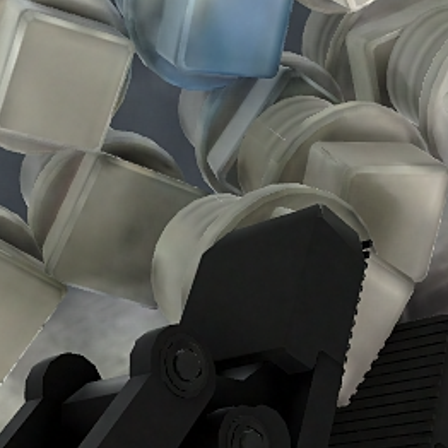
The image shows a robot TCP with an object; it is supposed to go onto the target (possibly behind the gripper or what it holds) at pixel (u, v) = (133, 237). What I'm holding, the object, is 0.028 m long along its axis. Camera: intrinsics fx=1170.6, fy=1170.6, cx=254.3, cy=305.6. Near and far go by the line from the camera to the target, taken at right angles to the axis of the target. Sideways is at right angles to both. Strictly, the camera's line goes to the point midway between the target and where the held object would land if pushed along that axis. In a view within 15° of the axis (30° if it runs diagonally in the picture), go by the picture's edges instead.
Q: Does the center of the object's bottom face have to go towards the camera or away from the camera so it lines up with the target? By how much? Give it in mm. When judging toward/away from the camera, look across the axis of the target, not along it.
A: Away, 2.0 mm

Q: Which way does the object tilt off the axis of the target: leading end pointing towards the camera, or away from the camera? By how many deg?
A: Away, 4°

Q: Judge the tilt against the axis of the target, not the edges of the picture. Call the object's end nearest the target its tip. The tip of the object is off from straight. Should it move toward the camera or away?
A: toward

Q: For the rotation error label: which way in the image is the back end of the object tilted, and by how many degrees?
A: Right, 12°

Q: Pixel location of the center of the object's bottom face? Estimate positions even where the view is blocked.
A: x=212, y=264

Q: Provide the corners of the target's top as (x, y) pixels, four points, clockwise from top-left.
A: x=102, y=152, x=219, y=197, x=160, y=315, x=43, y=279

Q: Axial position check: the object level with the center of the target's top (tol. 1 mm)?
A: No

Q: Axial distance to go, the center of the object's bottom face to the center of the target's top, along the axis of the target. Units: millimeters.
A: 22.0 mm

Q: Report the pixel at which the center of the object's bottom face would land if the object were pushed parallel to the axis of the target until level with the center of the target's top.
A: x=152, y=203
